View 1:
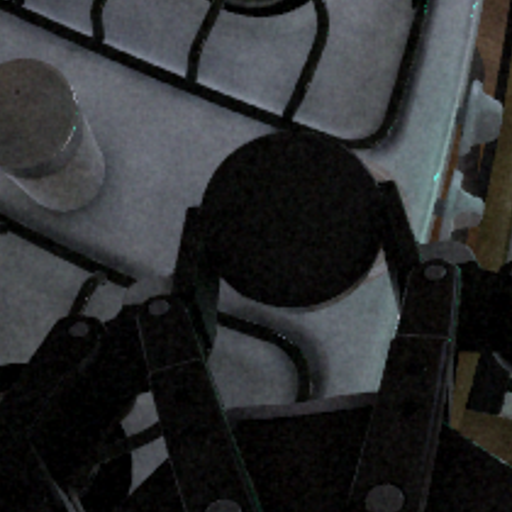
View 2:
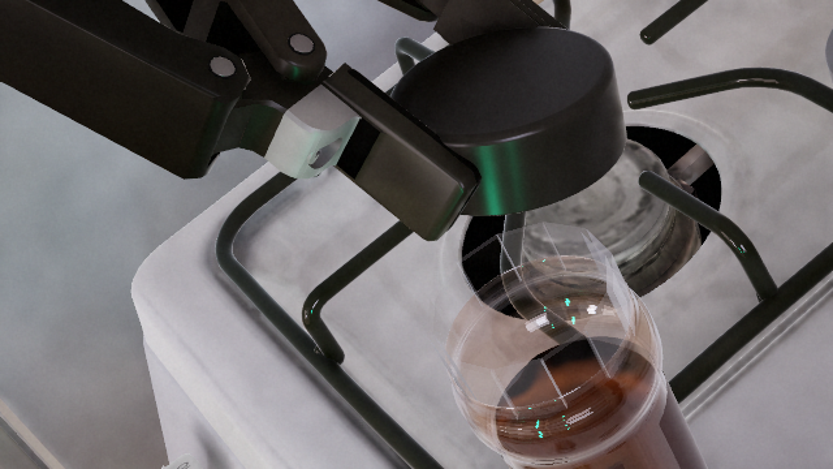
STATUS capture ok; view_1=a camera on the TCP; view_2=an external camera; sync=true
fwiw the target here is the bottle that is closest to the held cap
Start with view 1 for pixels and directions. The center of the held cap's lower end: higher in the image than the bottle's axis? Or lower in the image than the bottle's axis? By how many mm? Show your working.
Leading end at [295, 229], bottle at [360, 211]
Gap along the axis ≈ 17.9 mm
Pushed straight on, it lands at [286, 238]
Its miss has a component of 28.7 px down in the image
Scale that way ≈ 2.99 px/mm
Offset = 28.7 / 2.99 = 9.6 mm
Final answer: Lower, 9.6 mm
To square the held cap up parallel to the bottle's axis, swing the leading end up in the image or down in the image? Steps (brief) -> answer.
Leading end at [295, 229]
10 mm back along its center line: [292, 222]
If it were straight, that would be at [300, 224]
The difference has a component of 2.0 px up in the image
At about 3.51 px/mm, that's 2.0 / 3.51 = 0.6 mm
Its tail end leans asin(0.6 / 10) = 3° that way, so its leading end points down in the image
Final answer: Up
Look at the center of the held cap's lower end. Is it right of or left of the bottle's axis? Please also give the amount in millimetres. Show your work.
Leading end at [295, 229], bottle at [360, 211]
Gap along the axis ≈ 17.9 mm
Pushed straight on, it lands at [286, 238]
Its miss has a component of 74.3 px left
Scale that way ≈ 3.04 px/mm
Offset = 74.3 / 3.04 = 24.4 mm
Final answer: Left, 24.4 mm
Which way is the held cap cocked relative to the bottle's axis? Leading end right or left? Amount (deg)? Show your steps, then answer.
Leading end at [295, 229]
10 mm back along its center line: [292, 222]
If it were straight, that would be at [300, 224]
The difference has a component of 7.9 px left
At about 3.6 px/mm, that's 7.9 / 3.6 = 2.2 mm
Its tail end leans asin(2.2 / 10) = 13° that way, so its leading end points right
Final answer: Right, 13°
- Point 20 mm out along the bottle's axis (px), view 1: [377, 198]
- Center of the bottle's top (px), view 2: [517, 294]
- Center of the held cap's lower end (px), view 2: [514, 152]
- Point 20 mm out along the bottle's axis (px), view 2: [483, 231]
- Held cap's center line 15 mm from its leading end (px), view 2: [501, 94]
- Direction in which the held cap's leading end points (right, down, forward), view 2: [0.22, 0.81, 0.54]
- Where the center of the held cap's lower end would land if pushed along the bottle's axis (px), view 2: [542, 209]
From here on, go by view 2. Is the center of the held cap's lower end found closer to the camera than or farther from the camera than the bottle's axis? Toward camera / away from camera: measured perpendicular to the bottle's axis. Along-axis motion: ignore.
Farther
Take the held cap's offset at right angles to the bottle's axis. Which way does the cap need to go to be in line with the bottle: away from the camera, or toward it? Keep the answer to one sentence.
It needs to go toward the camera.
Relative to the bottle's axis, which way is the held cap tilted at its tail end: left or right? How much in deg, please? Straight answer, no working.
Right, 12°
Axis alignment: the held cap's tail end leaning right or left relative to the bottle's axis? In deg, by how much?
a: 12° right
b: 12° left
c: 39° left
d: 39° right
a
